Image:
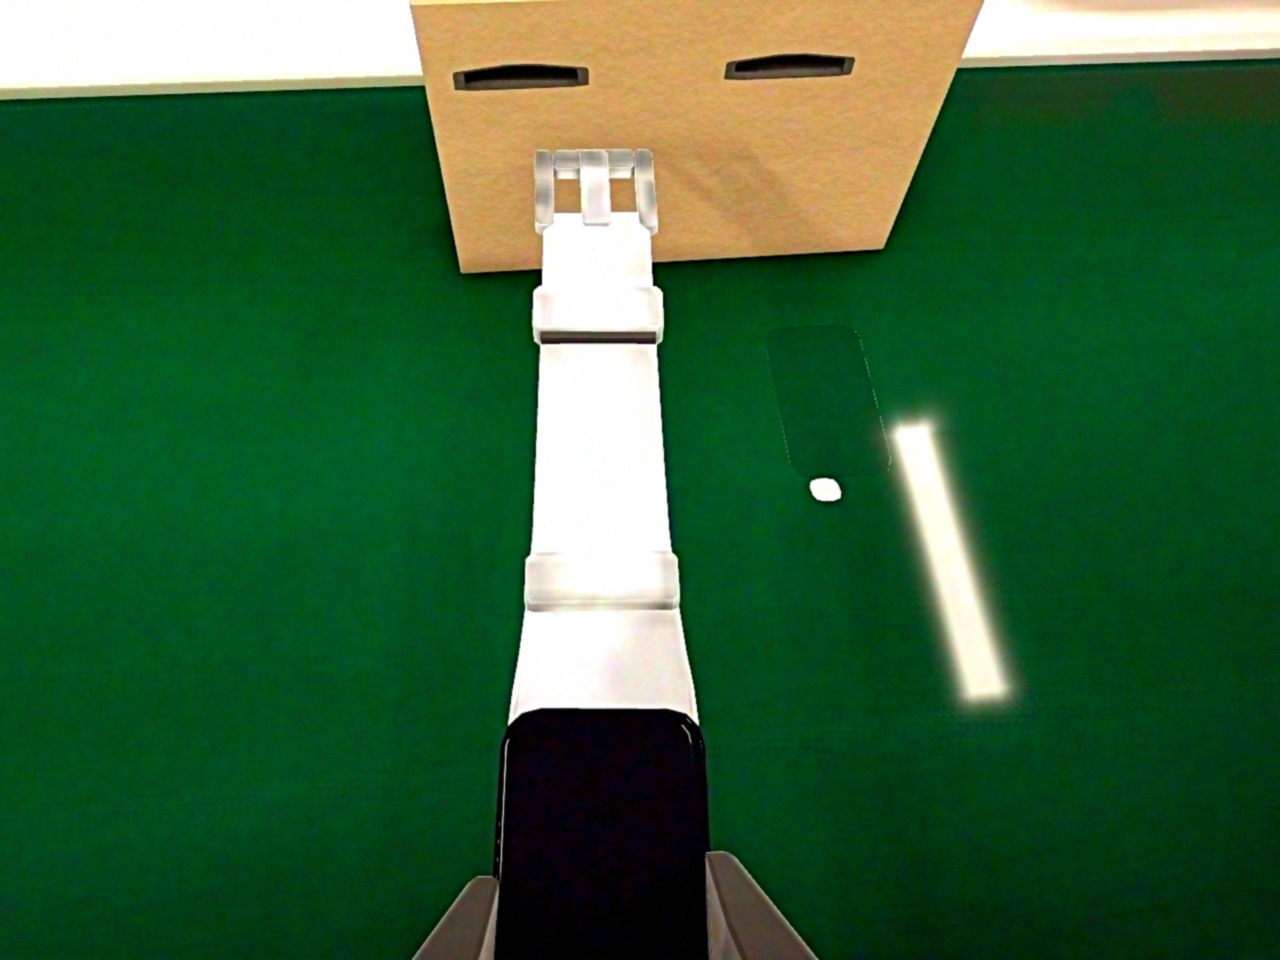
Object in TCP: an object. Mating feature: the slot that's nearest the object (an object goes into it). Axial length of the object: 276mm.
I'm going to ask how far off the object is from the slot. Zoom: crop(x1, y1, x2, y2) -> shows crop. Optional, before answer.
crop(190, 0, 930, 740)
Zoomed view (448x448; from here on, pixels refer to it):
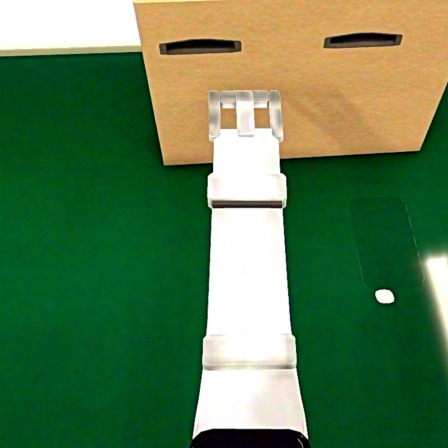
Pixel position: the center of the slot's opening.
(200, 46)
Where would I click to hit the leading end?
(244, 91)
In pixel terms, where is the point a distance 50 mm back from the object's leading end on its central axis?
(243, 236)
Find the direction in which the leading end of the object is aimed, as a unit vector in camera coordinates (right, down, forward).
[-0.02, -0.89, 0.46]
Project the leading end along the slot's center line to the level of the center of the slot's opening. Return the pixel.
(236, 27)
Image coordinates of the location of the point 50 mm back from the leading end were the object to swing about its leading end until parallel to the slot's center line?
(262, 236)
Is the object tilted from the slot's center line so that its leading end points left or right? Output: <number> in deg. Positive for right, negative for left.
6
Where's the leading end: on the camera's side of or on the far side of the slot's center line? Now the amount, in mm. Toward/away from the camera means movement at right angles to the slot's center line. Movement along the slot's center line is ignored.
camera's side, 5.9 mm
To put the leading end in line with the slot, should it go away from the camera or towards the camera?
away
